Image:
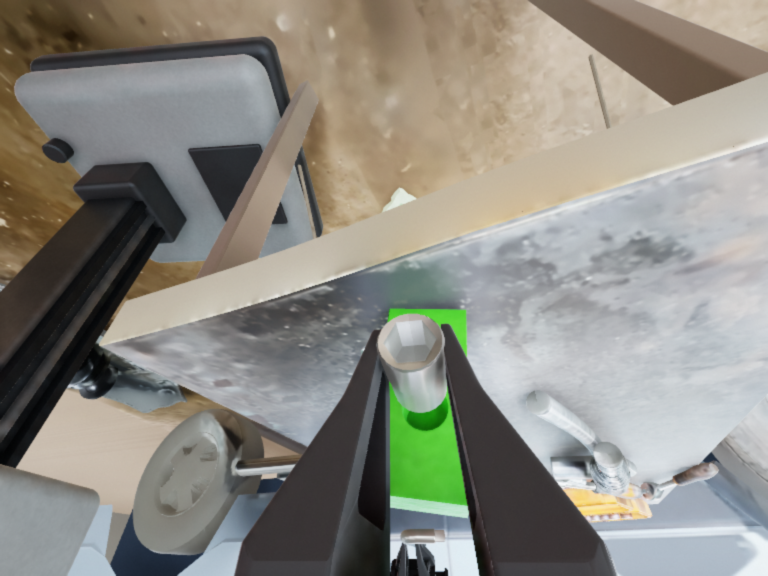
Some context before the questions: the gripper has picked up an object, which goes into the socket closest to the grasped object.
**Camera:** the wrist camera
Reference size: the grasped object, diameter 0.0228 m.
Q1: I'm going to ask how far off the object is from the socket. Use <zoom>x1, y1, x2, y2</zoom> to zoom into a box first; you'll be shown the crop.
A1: <zoom>340, 290, 540, 490</zoom>
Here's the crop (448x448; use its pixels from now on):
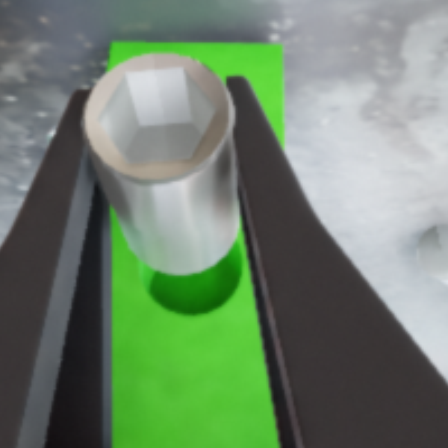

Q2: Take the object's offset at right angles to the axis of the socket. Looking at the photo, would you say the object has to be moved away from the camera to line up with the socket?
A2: Yes
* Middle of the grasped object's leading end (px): (180, 217)
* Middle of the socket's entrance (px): (189, 261)
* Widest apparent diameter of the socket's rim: 106 px
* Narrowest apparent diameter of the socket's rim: 103 px
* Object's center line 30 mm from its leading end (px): (162, 138)
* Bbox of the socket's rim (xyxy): [137, 211, 242, 315]
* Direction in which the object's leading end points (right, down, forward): [0.18, 0.63, 0.76]
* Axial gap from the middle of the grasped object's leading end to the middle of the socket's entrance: 40 mm
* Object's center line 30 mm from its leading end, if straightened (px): (164, 137)
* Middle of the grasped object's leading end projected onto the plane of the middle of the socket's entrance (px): (194, 292)
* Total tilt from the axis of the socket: 1°
